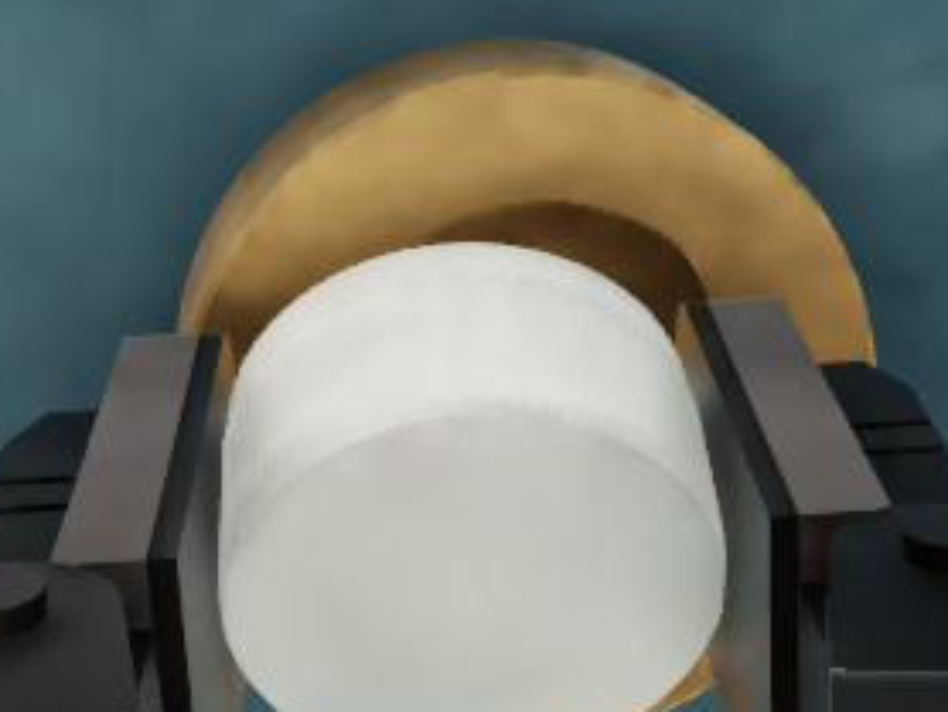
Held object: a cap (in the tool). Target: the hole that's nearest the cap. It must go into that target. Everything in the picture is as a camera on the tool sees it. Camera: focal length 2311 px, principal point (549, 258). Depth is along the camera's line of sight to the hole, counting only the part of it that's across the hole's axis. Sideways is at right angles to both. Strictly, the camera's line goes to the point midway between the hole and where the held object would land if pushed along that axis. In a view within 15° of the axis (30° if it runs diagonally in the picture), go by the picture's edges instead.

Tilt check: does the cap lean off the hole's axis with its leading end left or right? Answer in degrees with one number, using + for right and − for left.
14

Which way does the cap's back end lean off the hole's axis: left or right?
left

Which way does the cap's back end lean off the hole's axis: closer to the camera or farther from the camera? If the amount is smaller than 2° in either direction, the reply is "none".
farther

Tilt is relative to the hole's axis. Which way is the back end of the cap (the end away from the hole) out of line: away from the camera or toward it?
Away from the camera

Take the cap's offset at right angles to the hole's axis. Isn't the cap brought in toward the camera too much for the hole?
Yes

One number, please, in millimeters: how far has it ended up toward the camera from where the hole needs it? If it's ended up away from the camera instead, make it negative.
+7 mm
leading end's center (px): (459, 424)
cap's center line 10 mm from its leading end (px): (469, 529)
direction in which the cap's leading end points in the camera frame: [-0.09, -0.61, 0.79]
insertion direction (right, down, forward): [-0.17, -0.22, 0.96]
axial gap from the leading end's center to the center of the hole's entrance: 13 mm
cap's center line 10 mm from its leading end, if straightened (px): (482, 471)
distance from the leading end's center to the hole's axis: 9 mm
